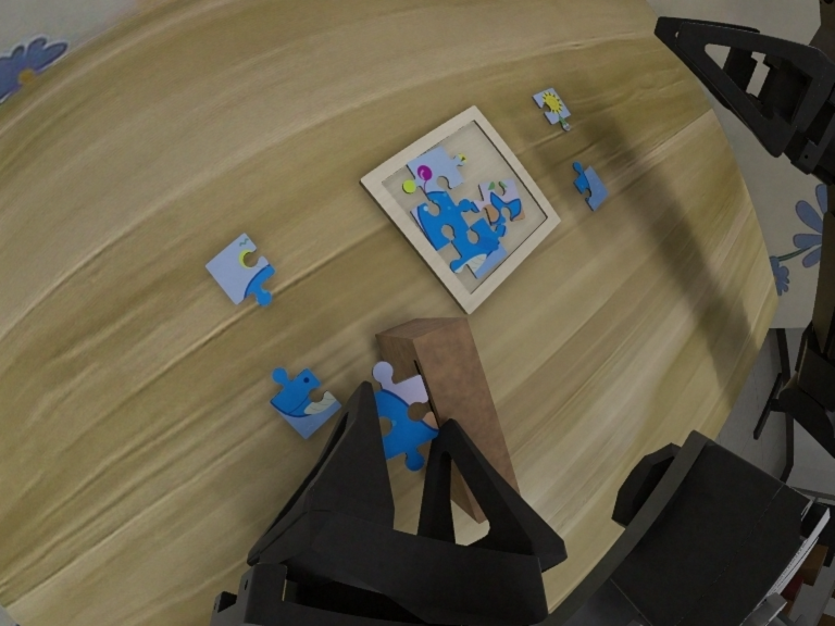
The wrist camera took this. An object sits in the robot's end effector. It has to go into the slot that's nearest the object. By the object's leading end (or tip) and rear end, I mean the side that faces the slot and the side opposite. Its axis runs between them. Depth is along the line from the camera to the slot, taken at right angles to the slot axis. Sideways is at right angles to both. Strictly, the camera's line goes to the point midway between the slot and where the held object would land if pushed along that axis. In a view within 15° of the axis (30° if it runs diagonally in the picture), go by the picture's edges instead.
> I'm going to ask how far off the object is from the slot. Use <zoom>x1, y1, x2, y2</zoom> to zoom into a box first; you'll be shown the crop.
<zoom>300, 310, 550, 560</zoom>
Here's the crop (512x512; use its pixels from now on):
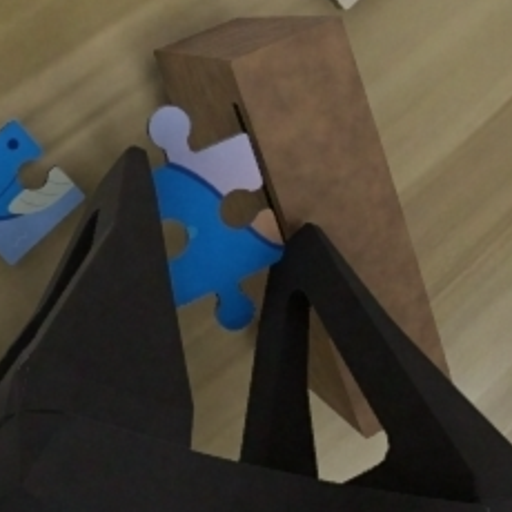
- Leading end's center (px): (265, 195)
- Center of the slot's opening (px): (273, 211)
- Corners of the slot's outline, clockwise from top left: (231, 102), (237, 104), (311, 311), (305, 307)
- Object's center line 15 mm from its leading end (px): (203, 222)
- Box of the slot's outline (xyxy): [231, 102, 311, 311]
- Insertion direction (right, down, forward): [0.88, -0.34, 0.34]
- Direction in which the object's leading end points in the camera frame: [0.88, -0.32, 0.35]
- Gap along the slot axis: 2.9 mm
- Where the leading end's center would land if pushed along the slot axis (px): (277, 189)
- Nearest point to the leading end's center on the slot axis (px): (262, 217)
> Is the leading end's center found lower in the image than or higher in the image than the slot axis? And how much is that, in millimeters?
Higher, 4.1 mm
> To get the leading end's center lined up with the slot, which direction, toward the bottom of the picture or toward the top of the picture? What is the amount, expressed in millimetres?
Down, 4.1 mm
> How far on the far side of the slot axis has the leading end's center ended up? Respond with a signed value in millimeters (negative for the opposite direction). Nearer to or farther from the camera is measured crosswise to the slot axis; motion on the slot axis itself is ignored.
-10.2
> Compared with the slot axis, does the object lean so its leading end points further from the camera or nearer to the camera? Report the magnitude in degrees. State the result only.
Further, 1°
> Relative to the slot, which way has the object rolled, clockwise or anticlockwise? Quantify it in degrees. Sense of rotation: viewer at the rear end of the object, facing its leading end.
0°
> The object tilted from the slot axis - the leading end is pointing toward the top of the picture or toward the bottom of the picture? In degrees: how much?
Down, 1°
